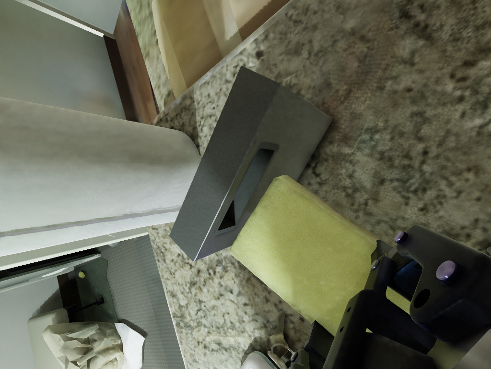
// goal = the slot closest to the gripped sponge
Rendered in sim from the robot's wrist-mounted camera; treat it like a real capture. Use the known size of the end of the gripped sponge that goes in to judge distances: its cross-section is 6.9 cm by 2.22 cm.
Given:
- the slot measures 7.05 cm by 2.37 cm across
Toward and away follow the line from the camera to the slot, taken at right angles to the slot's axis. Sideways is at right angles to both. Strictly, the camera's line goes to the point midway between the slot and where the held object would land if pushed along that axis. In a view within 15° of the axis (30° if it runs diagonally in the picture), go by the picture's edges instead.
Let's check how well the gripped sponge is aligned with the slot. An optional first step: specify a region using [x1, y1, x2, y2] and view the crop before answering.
[170, 80, 420, 330]
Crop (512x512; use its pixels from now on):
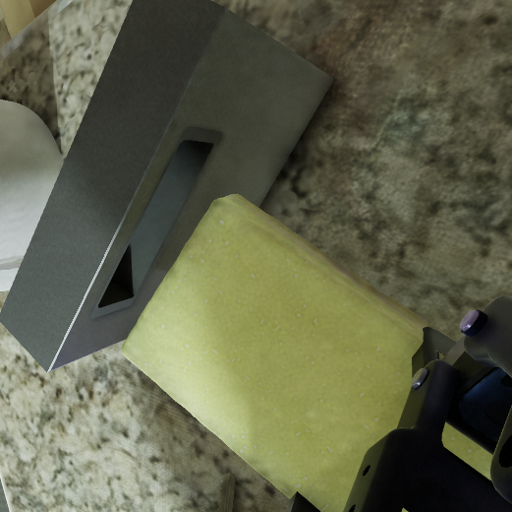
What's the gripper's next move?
Swing the gripped sponge's back end 9 degrees nearer to the camera, pivoting on its leading end. Shift the gripped sponge 8.5 mm toward the top of the picture and 4.1 mm nearer to the camera. Then guide it straight in.
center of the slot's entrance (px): (154, 227)
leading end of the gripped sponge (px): (173, 272)
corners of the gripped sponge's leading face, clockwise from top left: (210, 196), (231, 190), (144, 331), (116, 351)
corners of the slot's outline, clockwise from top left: (181, 138), (214, 143), (133, 297), (96, 309)
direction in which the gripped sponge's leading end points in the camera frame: [-0.77, -0.57, 0.30]
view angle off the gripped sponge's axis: 78 degrees
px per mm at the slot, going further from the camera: 1.2
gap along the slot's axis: 14.9 mm
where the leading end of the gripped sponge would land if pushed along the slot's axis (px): (144, 248)
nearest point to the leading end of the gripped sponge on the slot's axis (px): (185, 250)
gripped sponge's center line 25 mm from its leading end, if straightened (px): (227, 315)
